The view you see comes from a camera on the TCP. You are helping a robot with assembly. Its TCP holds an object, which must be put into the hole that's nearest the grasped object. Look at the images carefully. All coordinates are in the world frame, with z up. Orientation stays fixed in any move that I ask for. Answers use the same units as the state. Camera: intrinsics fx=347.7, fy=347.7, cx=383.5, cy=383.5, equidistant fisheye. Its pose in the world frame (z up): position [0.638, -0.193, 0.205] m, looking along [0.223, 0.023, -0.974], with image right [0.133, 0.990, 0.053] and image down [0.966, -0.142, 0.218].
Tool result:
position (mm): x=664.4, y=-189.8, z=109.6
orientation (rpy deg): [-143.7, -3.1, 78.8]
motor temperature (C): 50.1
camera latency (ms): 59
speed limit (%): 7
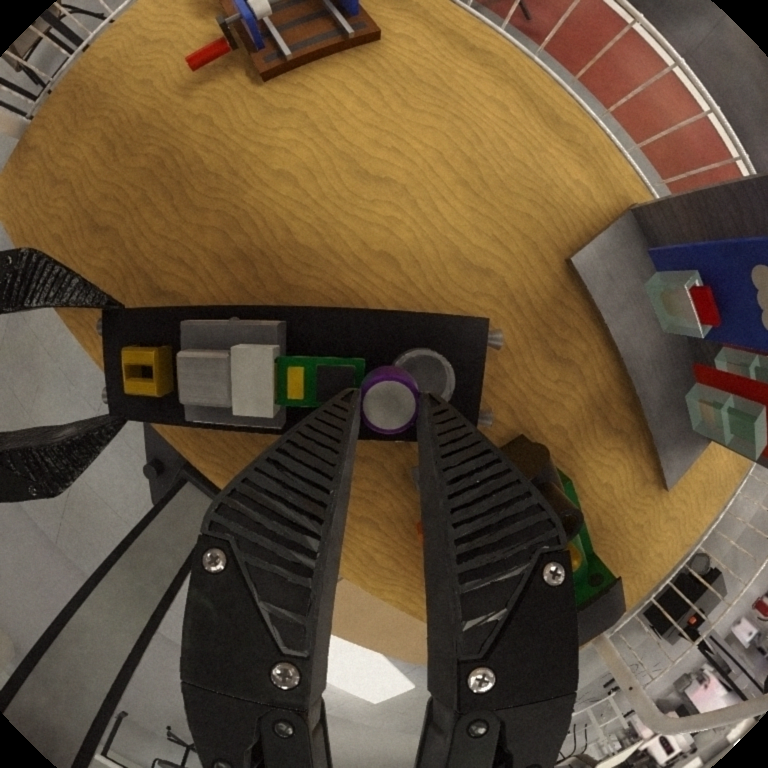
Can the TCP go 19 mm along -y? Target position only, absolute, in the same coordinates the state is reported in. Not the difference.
x=664.4, y=-208.8, z=109.6
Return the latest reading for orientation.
[-143.7, -3.1, 78.8]
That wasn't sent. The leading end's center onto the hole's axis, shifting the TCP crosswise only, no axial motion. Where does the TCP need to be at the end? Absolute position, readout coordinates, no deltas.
x=665.5, y=-177.6, z=109.6
